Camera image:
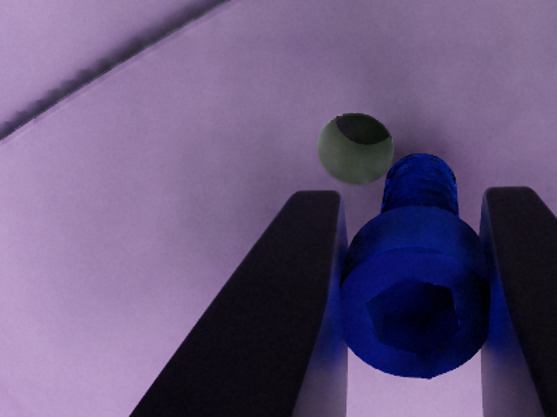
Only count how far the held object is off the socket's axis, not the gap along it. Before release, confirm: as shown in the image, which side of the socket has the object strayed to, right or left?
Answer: Right

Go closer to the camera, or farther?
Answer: Closer.

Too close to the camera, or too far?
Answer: Too far.

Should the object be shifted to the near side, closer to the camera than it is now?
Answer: Yes
